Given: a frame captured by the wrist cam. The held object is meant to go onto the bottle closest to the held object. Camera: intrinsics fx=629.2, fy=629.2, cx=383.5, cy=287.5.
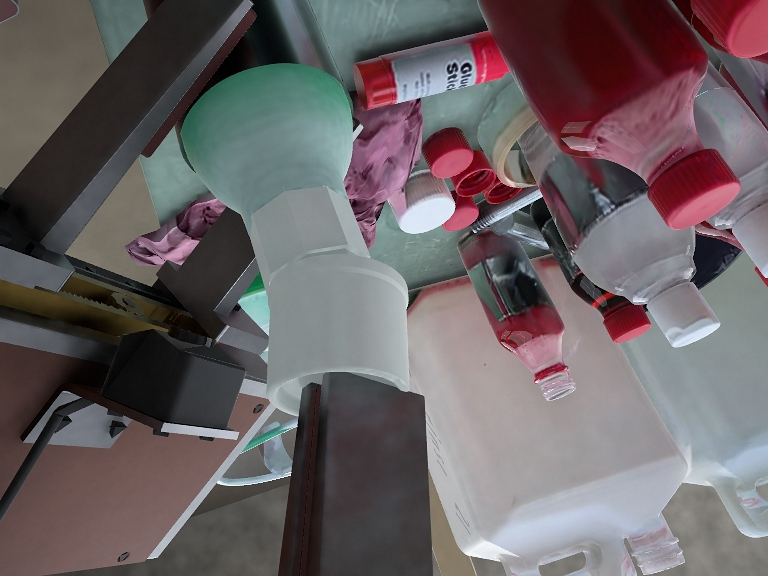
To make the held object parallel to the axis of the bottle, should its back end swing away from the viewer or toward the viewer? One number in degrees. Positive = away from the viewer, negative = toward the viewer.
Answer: 6

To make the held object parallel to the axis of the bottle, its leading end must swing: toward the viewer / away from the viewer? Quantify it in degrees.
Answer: Toward, 6°

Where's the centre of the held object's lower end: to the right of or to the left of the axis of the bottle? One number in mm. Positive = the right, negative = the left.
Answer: 3

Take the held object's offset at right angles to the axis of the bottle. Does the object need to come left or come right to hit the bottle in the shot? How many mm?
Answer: Left, 3 mm

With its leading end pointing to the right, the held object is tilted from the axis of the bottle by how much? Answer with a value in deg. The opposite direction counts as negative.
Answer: 17

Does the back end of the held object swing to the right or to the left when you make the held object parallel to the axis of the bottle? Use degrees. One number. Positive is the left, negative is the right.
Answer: -17

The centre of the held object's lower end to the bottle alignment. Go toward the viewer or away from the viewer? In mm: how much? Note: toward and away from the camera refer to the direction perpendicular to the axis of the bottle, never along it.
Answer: Away, 4 mm

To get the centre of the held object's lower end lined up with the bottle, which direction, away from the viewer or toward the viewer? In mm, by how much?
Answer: Away, 4 mm

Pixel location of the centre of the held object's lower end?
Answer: [338, 288]

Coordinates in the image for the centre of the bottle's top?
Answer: [319, 276]

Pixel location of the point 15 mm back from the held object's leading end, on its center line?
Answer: [338, 349]

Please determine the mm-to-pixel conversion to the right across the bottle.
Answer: 4.3

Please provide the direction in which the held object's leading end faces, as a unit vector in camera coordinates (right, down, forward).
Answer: [-0.04, -0.85, 0.52]

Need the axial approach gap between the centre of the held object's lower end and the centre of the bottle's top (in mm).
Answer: 7 mm

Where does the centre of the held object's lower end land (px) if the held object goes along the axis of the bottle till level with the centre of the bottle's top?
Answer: [330, 264]

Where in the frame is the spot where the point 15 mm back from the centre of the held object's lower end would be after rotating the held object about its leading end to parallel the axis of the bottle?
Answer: [359, 347]
